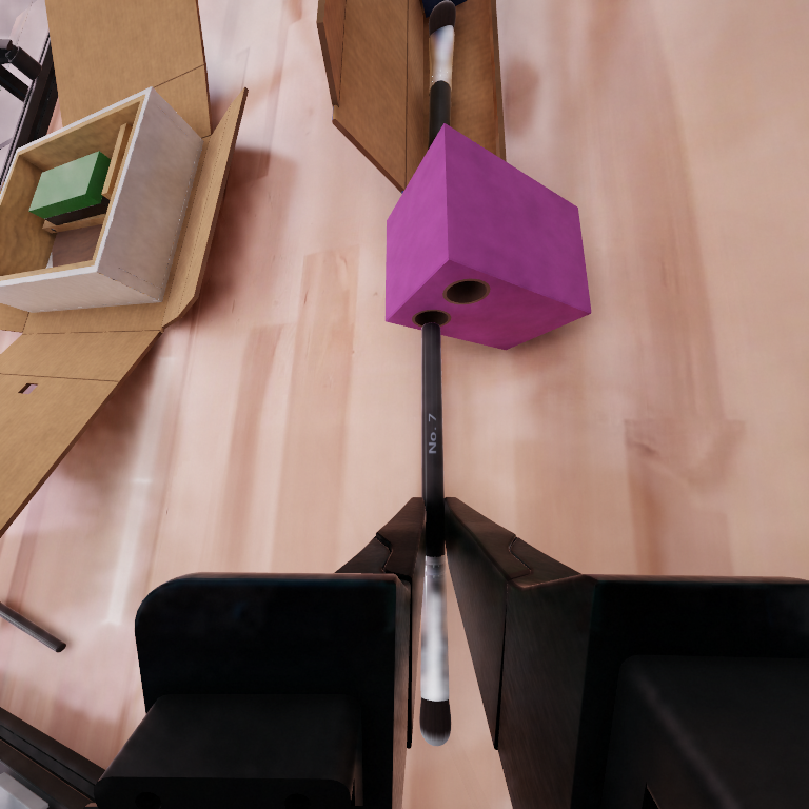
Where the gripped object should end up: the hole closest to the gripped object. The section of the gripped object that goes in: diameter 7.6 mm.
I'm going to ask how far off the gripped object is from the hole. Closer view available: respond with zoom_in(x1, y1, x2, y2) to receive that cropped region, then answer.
zoom_in(380, 280, 500, 400)
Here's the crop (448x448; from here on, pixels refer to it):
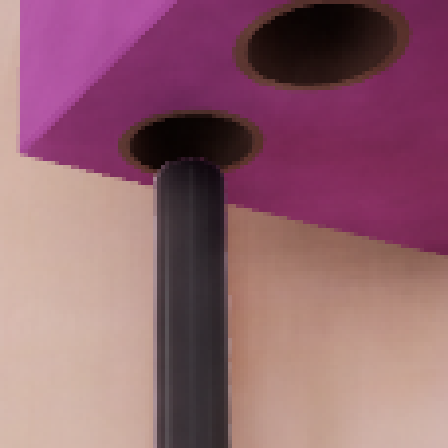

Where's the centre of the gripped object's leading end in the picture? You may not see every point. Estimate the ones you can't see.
[189, 162]

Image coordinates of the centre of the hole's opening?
[190, 145]

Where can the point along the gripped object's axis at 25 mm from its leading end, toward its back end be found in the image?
[192, 405]

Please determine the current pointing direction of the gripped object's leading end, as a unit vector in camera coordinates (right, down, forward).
[0.00, -0.99, 0.16]

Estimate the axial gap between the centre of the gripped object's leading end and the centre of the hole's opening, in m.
0.0034 m

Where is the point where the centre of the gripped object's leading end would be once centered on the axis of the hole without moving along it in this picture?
[191, 176]

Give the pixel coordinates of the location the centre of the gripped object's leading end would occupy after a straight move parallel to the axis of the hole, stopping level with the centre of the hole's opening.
[188, 131]

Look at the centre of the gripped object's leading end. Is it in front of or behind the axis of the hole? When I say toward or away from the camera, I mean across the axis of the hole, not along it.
in front

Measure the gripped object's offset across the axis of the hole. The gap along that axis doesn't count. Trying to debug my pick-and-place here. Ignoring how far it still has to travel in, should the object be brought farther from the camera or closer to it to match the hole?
Farther

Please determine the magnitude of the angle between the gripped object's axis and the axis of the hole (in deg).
2 degrees
